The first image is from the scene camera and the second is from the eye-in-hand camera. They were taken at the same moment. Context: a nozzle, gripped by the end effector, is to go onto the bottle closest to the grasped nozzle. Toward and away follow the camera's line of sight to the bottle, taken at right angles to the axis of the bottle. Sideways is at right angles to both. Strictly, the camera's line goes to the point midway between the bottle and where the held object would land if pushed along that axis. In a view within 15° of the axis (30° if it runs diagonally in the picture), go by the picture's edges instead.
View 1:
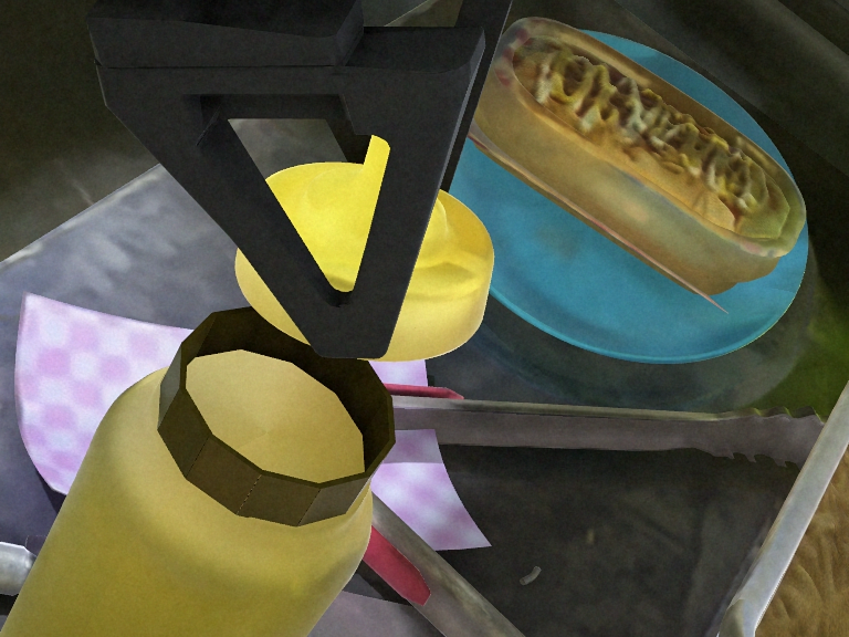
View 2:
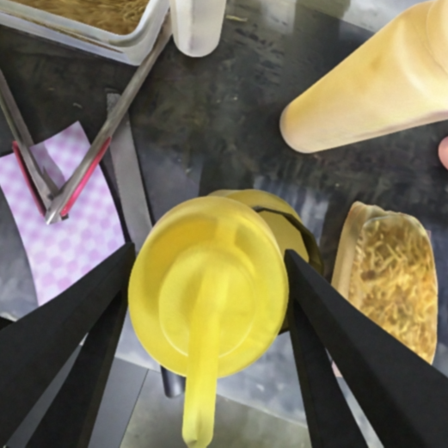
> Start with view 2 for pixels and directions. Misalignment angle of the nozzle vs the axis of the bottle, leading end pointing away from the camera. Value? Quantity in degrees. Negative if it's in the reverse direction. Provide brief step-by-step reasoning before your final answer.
Leading end at [209, 268]
50 mm back along its center line: [199, 415]
If it were straight, that would be at [223, 340]
The difference has a component of 50.5 px further from the camera
At about 5.74 px/mm, that's 50.5 / 5.74 = 8.8 mm
Its tail end leans asin(8.8 / 50) = 10° that way, so its leading end points nearer to the camera
So: -10
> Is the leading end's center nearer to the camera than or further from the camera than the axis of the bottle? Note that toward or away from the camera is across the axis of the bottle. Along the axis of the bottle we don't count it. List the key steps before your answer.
View 2: leading end at [209, 268], bottle at [269, 268]
View 1: leading end at [359, 287], bottle at [289, 393]
Let g be the gap along the axis, d the offset away from view 2's camera, and s the offset to the right in view 2
s ≈ -20.4 mm
In view 2 it looks -15.6 mm out along the axis: 0.35 g + 0.91 d + 0.2 s = -15.6
In view 1 it looks 27.8 mm out along the axis: 0.73 g - 0.42 d - 0.54 s = 27.8
Solving: g = 12.9 mm, d = -17.6 mm
So: Nearer
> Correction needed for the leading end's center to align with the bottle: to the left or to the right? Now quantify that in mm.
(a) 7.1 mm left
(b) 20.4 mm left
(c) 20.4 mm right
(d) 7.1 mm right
c
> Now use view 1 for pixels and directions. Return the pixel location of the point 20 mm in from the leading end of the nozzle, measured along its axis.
[374, 211]
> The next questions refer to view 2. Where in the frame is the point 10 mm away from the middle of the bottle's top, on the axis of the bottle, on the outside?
[275, 276]
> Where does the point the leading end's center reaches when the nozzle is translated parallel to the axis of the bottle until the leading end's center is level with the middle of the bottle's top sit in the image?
[208, 259]
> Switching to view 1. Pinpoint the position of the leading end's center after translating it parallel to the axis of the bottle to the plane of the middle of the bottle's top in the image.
[336, 326]
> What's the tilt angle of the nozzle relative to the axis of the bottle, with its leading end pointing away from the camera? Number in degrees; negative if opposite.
-4
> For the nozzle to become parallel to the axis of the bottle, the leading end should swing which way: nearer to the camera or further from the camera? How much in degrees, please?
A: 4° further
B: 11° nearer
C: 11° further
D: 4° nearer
A
